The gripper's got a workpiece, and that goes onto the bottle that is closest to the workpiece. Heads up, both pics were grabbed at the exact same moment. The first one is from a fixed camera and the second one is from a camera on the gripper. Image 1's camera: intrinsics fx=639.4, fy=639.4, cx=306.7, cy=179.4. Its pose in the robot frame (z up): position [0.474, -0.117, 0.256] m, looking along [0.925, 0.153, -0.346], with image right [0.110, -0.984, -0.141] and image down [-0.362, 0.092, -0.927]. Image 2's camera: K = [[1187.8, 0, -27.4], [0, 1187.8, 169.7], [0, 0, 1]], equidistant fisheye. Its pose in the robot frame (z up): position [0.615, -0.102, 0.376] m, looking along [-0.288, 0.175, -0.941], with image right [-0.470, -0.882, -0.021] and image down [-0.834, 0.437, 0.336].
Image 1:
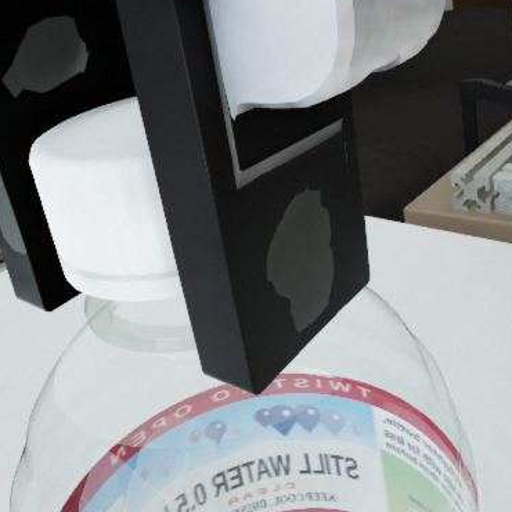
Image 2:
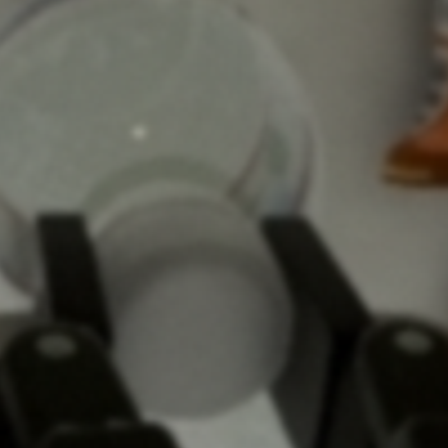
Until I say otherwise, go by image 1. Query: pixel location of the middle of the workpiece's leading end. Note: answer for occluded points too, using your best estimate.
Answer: (186, 233)

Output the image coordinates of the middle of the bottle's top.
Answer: (204, 270)

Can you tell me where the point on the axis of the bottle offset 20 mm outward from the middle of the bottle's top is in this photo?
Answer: (169, 117)

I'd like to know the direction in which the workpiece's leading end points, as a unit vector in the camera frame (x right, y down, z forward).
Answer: [0.14, 0.91, 0.38]

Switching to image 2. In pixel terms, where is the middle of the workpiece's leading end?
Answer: (175, 287)

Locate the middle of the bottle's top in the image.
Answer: (166, 256)

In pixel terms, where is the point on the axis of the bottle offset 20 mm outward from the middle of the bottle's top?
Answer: (186, 318)

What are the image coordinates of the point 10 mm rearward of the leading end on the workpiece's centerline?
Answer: (186, 321)

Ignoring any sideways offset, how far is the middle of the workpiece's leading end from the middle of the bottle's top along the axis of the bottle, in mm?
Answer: 6 mm

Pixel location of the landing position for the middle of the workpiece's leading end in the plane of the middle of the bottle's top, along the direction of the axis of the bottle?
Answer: (169, 269)

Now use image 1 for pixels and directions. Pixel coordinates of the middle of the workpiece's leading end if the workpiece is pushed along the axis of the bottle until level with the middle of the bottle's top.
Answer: (196, 278)

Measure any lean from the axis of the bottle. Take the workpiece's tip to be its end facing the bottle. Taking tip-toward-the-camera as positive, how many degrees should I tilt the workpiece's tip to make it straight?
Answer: 2 degrees

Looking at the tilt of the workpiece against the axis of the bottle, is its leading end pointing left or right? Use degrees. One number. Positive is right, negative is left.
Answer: 1

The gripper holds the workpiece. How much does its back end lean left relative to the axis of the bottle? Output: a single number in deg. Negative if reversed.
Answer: 1

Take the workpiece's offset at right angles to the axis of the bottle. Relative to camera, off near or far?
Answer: Near

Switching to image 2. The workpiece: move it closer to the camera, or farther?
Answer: Closer

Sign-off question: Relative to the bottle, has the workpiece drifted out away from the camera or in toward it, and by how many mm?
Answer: Out away from the camera, 2 mm
